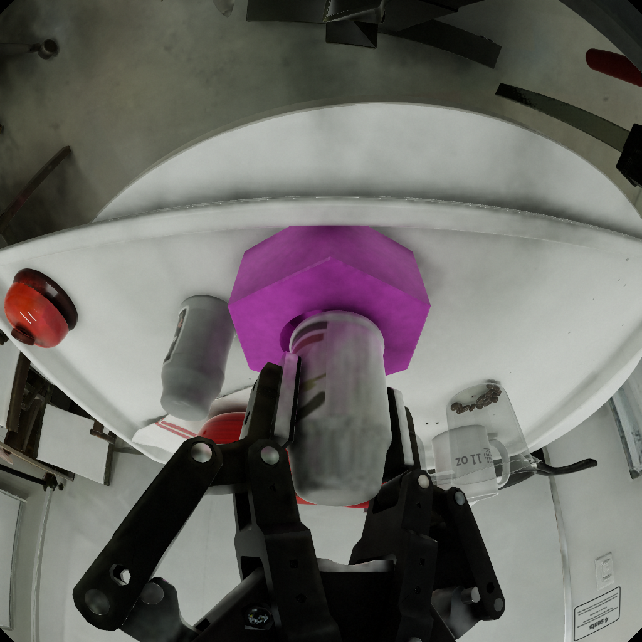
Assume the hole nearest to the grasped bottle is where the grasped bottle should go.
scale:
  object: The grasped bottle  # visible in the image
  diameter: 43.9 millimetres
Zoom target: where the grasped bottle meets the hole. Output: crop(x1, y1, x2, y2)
crop(180, 270, 480, 570)
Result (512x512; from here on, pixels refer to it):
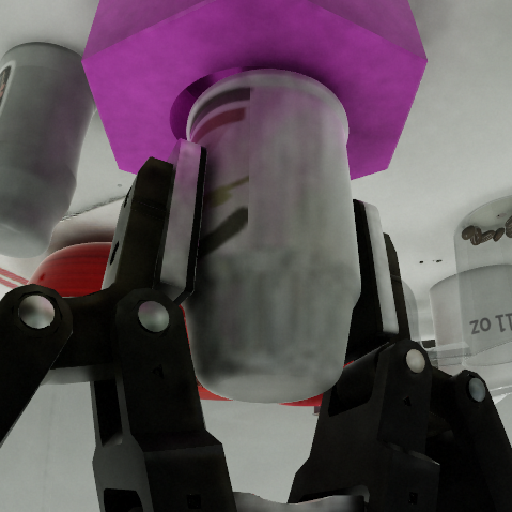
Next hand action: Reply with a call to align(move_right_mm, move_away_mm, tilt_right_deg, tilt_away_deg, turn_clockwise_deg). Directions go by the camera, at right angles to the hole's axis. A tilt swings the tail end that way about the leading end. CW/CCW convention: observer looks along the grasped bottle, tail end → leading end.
align(-3.6, 4.4, 1, 9, 0)
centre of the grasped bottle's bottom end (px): [267, 130]
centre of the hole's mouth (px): [254, 124]
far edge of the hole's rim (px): [255, 169]
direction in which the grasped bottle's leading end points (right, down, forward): [0.03, -0.64, 0.77]
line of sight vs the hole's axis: 53°
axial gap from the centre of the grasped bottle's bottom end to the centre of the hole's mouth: 5.3 mm
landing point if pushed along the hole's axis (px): [267, 114]
